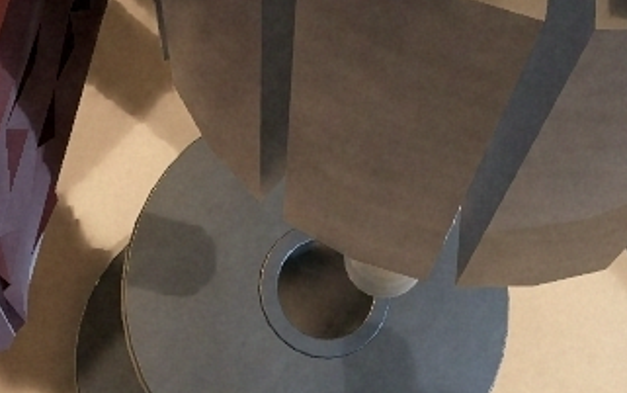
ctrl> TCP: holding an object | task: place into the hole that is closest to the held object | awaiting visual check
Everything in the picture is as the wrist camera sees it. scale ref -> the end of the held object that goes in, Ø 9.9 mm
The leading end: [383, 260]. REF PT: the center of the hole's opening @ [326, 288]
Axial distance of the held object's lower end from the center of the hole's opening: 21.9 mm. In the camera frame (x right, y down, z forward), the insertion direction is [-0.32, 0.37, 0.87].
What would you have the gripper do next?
Swing the object's tail end 13 deg right and 2 deg down in the image, pivoting on its leading end. Shift the object 1.5 mm left. Then push it straight in.
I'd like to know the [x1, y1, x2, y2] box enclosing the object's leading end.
[344, 221, 422, 299]
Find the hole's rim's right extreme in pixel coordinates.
[373, 291]
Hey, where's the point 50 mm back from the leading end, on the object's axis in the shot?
[429, 118]
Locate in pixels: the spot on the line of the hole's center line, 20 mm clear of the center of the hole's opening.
[368, 257]
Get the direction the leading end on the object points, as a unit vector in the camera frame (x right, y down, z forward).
[-0.10, 0.42, 0.90]
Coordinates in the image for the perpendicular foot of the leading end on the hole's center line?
[372, 254]
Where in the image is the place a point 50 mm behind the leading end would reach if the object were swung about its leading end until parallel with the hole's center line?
[545, 145]
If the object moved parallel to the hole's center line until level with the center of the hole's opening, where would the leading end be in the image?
[336, 293]
